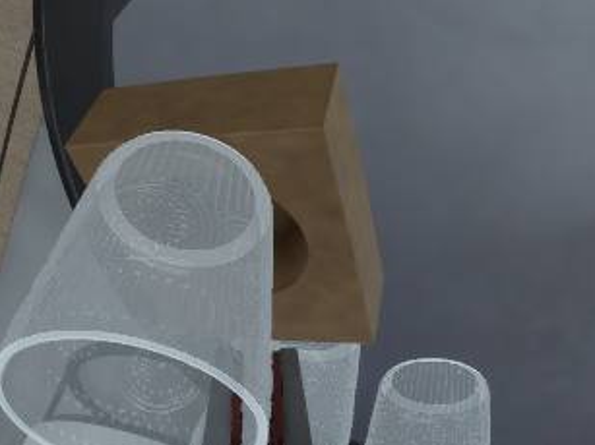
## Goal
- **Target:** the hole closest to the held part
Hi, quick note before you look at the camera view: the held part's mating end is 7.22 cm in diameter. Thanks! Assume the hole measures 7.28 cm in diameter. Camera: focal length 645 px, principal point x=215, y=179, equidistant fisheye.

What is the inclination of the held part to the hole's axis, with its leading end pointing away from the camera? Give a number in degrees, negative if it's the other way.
+7.9
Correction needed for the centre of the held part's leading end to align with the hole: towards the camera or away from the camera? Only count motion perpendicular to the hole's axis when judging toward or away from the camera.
away
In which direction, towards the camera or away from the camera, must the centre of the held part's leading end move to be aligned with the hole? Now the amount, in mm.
22.1 mm away
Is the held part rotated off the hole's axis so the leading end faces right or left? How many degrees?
6.5 degrees left
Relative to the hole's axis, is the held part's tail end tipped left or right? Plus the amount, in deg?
6.5 degrees right
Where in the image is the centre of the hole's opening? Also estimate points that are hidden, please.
x=221, y=242
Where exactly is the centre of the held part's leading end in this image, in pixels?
x=183, y=198
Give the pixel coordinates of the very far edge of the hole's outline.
x=200, y=287
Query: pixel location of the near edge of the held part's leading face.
x=206, y=133
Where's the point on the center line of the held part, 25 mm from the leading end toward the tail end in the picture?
x=171, y=244
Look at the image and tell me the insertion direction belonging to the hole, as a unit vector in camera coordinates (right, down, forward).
[0.28, -0.67, 0.69]
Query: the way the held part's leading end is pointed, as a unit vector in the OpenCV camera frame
[0.13, -0.62, 0.78]
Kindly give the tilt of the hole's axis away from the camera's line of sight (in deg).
51.5
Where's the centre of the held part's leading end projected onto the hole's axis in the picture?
x=217, y=251
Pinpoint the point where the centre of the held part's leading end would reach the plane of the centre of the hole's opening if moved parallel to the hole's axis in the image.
x=187, y=189
